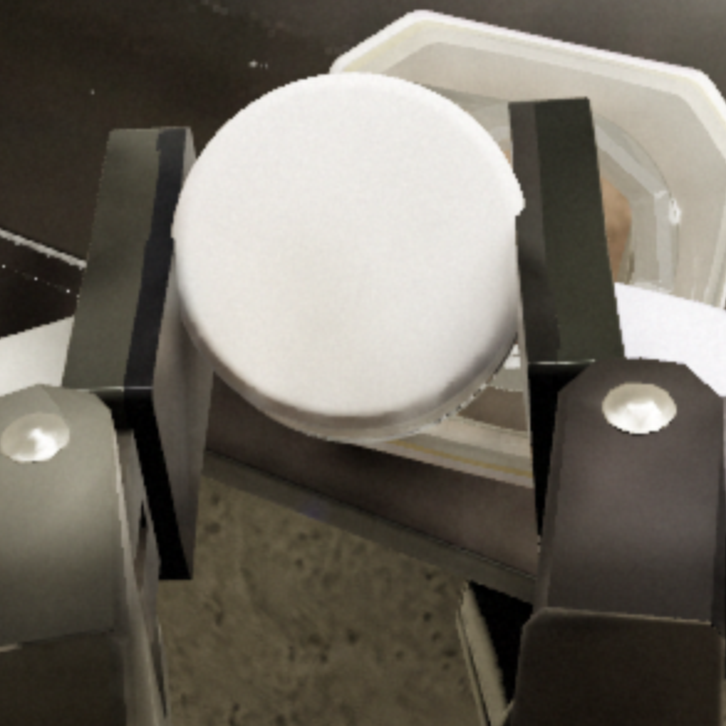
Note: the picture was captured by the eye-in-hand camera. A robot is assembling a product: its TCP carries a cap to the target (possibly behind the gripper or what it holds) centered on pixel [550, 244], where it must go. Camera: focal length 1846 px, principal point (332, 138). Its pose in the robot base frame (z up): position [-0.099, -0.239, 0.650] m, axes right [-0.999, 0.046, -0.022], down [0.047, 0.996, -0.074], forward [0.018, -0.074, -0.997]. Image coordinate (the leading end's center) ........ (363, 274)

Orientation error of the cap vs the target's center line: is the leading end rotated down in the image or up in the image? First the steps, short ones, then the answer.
Leading end at (363, 274)
20 mm back along its center line: (347, 253)
If it were straight, that would be at (361, 274)
The difference has a component of 21.3 px up in the image
At about 12.03 px/mm, that's 21.3 / 12.03 = 1.8 mm
Its rear end leans asin(1.8 / 20) = 5° that way, so its leading end points down in the image
So: down

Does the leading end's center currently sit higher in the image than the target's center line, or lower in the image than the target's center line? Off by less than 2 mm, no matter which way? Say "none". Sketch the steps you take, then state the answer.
Leading end at (363, 274), target at (550, 244)
Gap along the axis ≈ 14.6 mm
Pushed straight on, it lands at (363, 274)
Its miss has a component of 29.9 px down in the image
Scale that way ≈ 9.83 px/mm
Offset = 29.9 / 9.83 = 3.0 mm
So: lower

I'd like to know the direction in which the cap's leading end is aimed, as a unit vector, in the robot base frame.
[-0.05, 0.09, -0.99]

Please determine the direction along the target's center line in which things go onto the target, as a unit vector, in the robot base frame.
[0.00, 0.00, -1.00]

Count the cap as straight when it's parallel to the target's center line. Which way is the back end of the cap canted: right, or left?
It's canted left.

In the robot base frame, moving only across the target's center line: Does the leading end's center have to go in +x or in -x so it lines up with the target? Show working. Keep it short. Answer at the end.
Move right ≈ 19.0 mm, along [-1.00, 0.05, 0.00]
Move down in the image ≈ -3.0 mm, along [0.05, 1.00, 0.00]
x: 19.0 × -1.0 + -3.0 × 0.05 = -19.2 mm
So: -x
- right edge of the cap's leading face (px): (532, 273)
